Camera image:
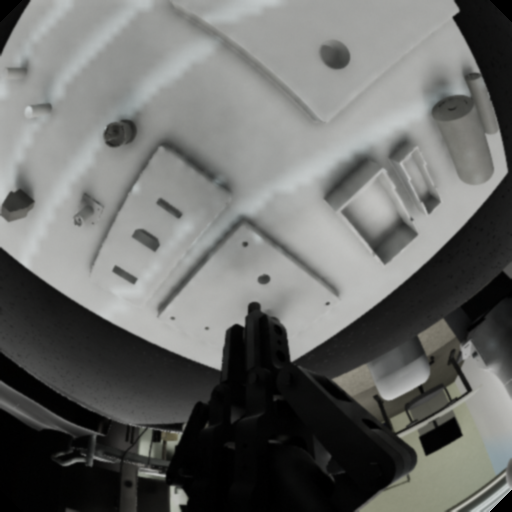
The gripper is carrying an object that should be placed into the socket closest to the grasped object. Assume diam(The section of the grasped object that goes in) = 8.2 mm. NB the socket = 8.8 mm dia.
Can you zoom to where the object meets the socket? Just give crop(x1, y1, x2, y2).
crop(190, 240, 290, 340)
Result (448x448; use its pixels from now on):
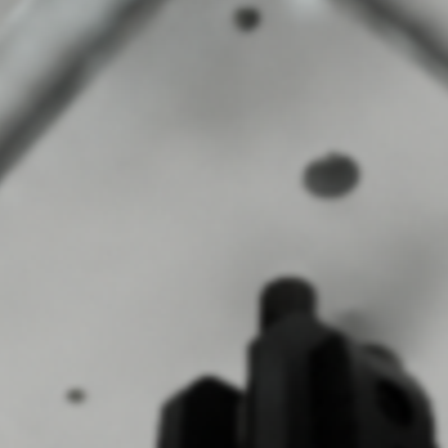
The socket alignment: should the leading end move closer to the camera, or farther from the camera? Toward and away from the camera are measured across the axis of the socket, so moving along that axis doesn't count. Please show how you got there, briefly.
Leading end at (288,294), socket at (331,176)
Gap along the axis ≈ 19.0 mm
Pushed straight in, it lands at (277,207)
Its miss has a component of 22.4 px farther from the camera
Scale that way ≈ 4.74 px/mm
Offset = 22.4 / 4.74 = 4.7 mm
Final answer: closer
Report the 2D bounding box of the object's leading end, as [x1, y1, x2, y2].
[259, 274, 316, 312]
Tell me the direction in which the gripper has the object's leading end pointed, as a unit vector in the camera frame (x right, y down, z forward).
[0.00, -0.58, 0.81]
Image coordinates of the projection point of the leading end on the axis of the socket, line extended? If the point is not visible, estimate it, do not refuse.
(347,262)
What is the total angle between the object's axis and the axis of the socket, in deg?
6°
